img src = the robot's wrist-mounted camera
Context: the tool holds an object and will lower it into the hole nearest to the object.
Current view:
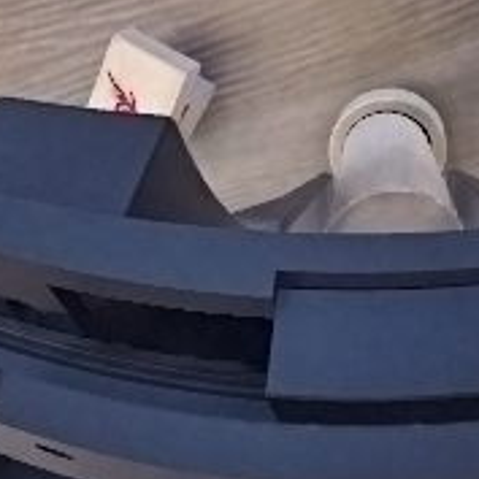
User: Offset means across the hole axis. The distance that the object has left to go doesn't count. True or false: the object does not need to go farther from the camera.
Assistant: False
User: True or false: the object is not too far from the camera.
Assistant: True
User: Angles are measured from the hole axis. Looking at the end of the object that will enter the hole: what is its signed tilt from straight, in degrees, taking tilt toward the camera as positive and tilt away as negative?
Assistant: -7°
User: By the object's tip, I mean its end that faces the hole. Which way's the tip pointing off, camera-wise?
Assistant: Away from the camera.
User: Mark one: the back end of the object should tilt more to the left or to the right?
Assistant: left
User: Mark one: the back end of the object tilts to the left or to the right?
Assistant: right
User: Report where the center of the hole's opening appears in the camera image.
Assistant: (387, 153)
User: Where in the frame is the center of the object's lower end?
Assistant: (386, 153)
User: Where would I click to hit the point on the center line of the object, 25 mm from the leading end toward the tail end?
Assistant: (387, 172)
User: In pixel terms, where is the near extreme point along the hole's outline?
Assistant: (391, 109)
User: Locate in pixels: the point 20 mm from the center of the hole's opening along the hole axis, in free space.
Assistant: (385, 174)
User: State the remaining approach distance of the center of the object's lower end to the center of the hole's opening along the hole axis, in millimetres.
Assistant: Unclear from this far: about 0 to 20 mm. A closer look would settle it.
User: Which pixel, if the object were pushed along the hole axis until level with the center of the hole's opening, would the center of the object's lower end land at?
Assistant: (386, 149)
